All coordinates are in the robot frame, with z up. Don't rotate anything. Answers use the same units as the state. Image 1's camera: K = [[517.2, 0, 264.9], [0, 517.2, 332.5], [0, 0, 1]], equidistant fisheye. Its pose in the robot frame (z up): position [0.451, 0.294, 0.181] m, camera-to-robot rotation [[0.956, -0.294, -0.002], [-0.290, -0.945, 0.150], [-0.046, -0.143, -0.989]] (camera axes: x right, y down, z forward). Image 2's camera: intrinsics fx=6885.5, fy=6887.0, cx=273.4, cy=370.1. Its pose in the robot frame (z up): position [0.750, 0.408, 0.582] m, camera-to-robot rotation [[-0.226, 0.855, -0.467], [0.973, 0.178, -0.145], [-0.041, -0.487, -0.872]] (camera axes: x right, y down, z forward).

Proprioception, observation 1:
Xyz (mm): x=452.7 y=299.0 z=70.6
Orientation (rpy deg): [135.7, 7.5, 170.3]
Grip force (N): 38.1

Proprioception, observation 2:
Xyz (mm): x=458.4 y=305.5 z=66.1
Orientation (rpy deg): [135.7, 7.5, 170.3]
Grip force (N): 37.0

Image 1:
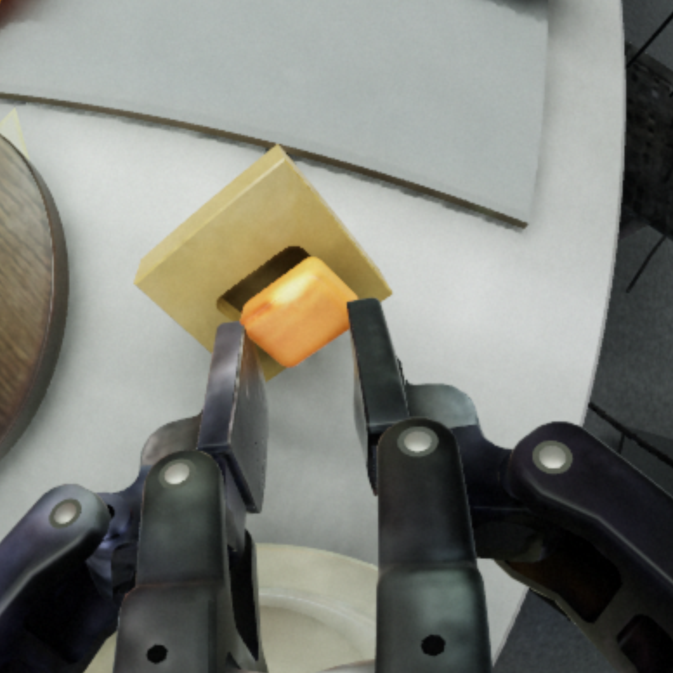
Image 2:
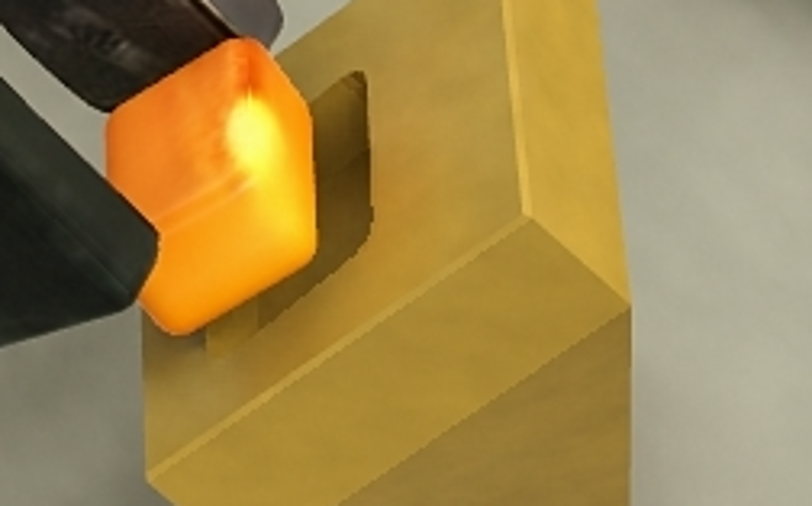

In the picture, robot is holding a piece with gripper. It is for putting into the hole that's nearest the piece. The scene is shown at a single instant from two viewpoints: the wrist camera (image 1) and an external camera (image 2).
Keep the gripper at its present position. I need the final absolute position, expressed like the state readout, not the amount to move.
x=458.4 y=305.5 z=66.1
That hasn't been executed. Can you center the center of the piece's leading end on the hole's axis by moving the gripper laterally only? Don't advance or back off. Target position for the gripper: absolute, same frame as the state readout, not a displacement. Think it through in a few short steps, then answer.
Now at x=458.4 y=305.5 z=66.1
Move by x=-4.0 y=0.3 z=-0.2
x: 458.4 - 4.0 = 454.4
y: 305.5 + 0.3 = 305.8
z: 66.1 - 0.2 = 65.9
Answer: x=454.4 y=305.8 z=65.9
